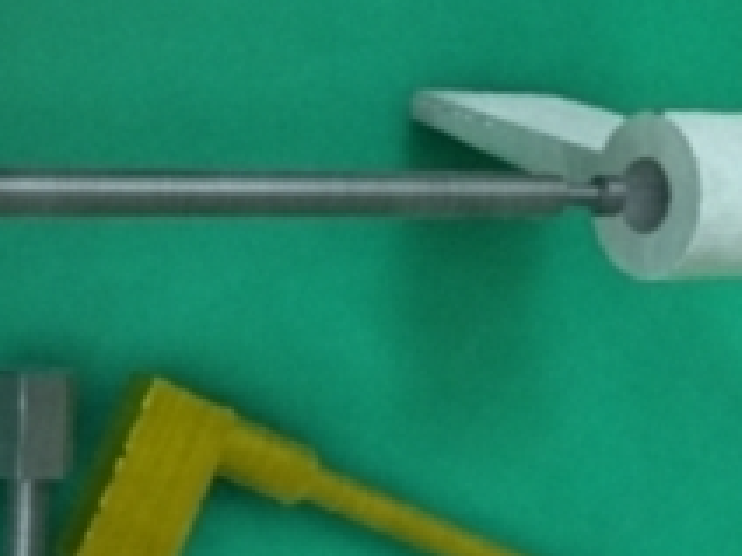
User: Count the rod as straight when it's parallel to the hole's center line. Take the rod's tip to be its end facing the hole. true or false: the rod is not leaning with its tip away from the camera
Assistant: true
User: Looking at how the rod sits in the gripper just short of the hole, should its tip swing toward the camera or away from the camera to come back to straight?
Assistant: Its tip should swing 7° away from the camera.
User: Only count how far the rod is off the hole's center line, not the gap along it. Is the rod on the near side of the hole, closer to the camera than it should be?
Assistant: Yes
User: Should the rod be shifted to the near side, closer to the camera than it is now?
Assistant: No
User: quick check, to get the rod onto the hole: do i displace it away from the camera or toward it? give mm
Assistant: away from the camera, 2 mm
